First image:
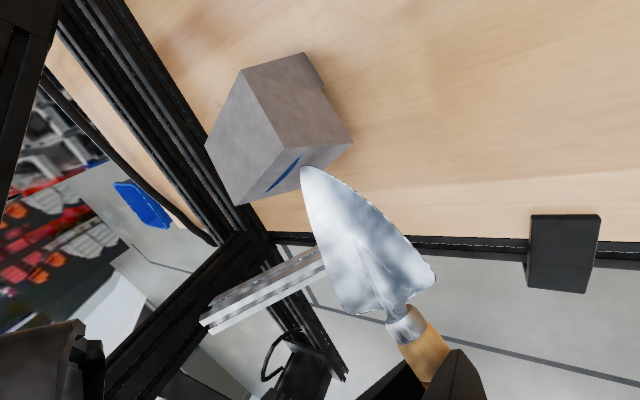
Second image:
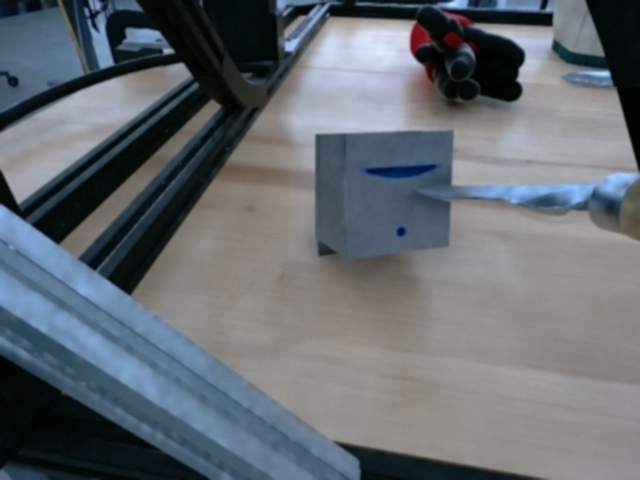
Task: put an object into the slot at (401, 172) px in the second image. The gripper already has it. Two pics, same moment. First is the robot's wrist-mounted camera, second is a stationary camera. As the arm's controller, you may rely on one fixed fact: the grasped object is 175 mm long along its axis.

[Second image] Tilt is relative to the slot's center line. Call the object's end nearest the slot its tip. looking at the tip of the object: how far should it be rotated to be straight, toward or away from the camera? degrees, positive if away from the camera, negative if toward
+7°

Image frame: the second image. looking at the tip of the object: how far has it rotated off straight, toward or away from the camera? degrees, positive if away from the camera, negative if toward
-7°

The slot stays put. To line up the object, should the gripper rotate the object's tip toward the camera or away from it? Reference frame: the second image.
Rotate the tip 7° away from the camera.

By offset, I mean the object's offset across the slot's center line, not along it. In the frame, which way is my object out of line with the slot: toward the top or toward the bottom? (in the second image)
bottom

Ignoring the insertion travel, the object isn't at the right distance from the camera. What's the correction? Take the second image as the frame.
Bring it closer to the camera.
